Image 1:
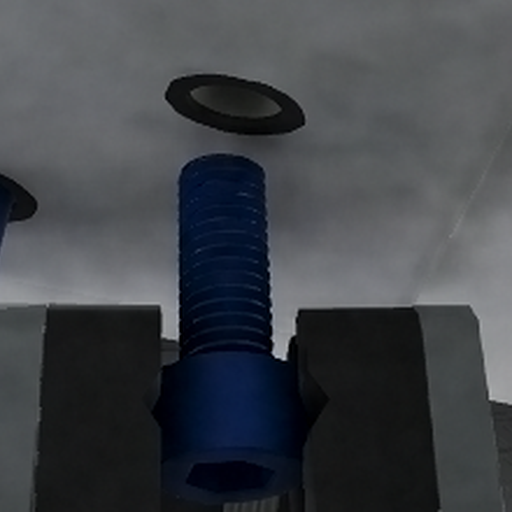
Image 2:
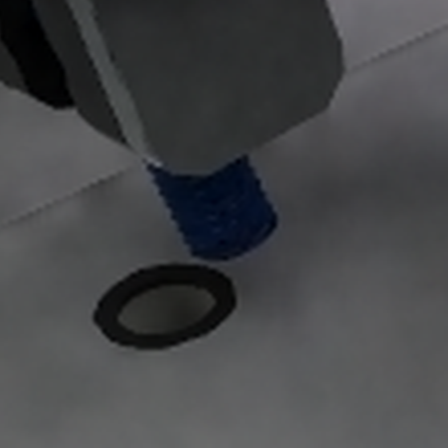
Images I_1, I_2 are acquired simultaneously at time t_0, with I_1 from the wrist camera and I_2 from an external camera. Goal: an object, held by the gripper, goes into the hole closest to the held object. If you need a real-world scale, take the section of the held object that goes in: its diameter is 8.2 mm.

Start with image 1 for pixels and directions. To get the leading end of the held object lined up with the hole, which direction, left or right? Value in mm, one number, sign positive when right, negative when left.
0.1
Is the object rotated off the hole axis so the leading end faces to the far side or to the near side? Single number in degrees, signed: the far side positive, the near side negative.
10
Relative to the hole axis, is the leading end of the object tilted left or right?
left
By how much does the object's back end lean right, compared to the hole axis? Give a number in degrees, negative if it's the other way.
11
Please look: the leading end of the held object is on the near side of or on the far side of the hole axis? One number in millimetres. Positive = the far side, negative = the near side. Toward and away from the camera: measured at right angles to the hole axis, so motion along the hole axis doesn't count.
7.7
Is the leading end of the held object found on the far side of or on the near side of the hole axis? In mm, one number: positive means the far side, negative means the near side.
7.7
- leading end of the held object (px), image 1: (221, 173)
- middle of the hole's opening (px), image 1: (234, 106)
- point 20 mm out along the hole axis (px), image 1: (194, 325)
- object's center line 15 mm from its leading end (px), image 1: (225, 325)
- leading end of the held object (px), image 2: (234, 237)
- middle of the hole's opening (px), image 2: (165, 304)
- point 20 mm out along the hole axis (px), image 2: (121, 111)
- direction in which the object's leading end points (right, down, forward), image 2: [0.47, 0.80, 0.37]
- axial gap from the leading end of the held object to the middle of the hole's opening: 3.6 mm
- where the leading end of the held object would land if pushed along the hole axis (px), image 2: (241, 271)
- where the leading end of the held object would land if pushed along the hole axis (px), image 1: (228, 138)
